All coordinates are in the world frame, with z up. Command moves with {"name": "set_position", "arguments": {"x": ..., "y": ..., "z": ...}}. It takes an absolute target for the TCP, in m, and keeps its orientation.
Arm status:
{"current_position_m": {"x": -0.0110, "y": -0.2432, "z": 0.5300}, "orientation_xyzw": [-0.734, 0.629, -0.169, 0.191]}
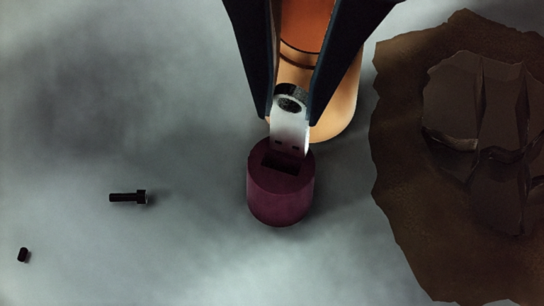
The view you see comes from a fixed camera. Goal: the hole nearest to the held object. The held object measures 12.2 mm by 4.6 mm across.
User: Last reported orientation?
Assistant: [-0.734, 0.629, -0.169, 0.191]

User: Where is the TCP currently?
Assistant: {"x": -0.0110, "y": -0.2432, "z": 0.5300}

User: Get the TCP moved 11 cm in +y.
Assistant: {"name": "set_position", "arguments": {"x": -0.0110, "y": -0.1332, "z": 0.5300}}
